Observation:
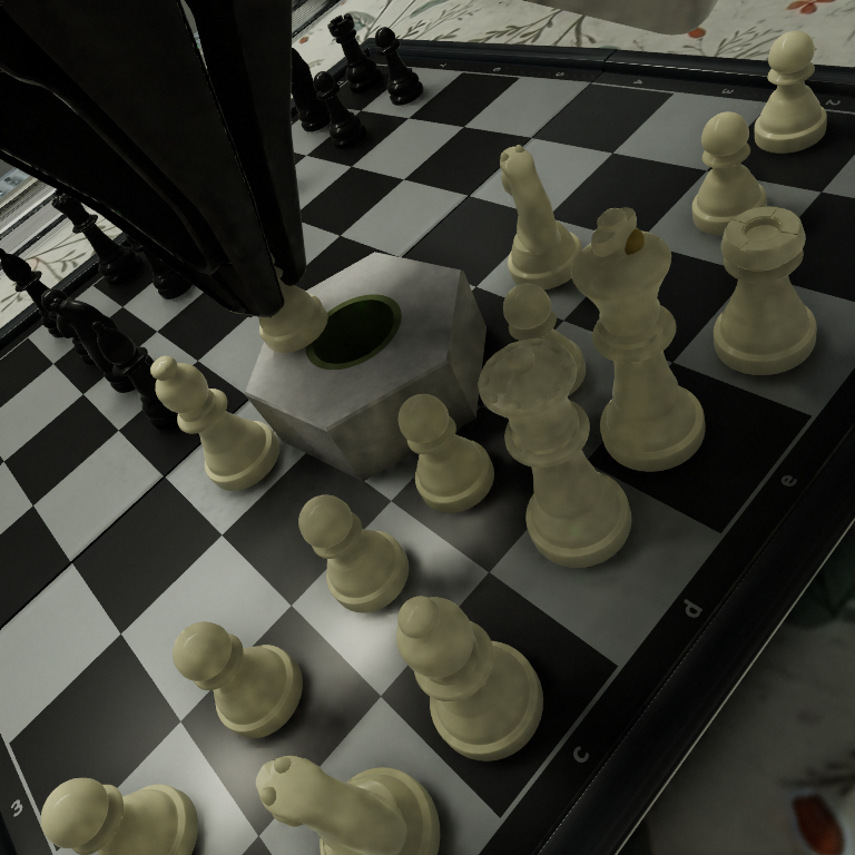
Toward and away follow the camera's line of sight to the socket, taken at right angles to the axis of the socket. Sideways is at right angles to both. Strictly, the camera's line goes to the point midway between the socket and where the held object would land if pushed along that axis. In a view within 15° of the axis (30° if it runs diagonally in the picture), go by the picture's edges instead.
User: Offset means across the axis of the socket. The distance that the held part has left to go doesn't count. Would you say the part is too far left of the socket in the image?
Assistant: Yes
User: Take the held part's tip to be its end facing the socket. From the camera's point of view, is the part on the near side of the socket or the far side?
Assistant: The far side.
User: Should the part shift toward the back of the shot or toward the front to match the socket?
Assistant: Toward the front
